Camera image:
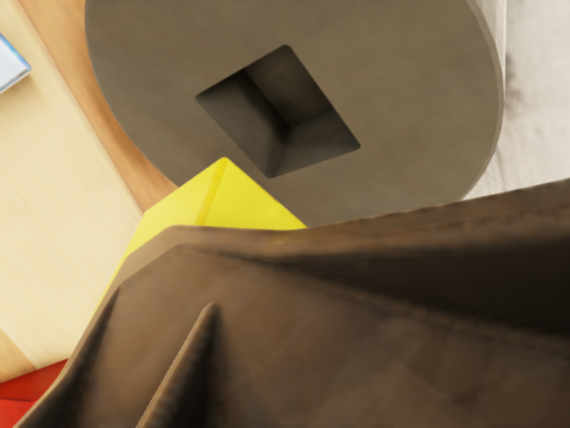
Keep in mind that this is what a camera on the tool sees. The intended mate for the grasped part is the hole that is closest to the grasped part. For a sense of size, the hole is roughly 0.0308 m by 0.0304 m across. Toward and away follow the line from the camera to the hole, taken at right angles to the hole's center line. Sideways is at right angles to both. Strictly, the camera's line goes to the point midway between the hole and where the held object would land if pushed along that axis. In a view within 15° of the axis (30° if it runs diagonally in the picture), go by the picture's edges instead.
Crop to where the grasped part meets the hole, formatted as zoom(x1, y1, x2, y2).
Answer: zoom(80, 0, 410, 330)
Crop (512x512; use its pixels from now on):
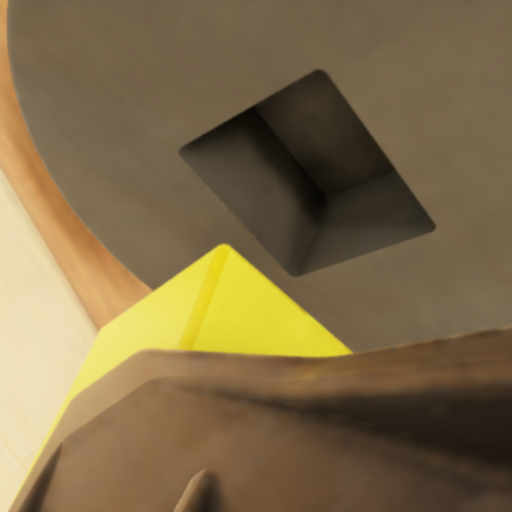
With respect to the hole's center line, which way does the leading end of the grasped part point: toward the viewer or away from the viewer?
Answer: away
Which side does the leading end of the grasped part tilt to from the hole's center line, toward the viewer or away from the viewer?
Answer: away
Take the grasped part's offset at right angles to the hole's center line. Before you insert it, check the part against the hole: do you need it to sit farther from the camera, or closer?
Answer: Closer
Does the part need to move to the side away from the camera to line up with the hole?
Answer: No
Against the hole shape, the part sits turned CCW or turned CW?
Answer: CCW
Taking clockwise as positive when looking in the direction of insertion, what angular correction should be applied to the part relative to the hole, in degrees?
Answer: 6°
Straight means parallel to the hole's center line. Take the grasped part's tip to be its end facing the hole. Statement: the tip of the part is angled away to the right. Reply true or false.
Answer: false
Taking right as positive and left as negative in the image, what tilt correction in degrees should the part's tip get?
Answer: 5°
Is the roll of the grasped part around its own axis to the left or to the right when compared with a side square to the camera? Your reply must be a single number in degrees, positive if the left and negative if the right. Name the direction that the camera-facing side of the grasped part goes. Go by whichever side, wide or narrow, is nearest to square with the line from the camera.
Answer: -30
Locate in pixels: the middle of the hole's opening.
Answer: (304, 189)
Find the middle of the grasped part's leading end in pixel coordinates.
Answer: (234, 346)
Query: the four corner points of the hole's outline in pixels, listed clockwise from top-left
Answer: (174, 150), (321, 66), (439, 229), (292, 278)
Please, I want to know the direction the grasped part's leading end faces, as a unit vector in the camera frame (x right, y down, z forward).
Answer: [0.16, -0.73, 0.67]
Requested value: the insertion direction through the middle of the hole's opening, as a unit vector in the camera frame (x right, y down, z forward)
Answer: [0.30, -0.76, 0.58]
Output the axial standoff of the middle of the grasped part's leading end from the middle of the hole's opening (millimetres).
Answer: 24.7
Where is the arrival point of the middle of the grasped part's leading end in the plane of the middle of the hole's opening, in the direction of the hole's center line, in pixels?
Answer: (288, 232)
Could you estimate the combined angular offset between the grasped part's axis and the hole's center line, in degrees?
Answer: 9
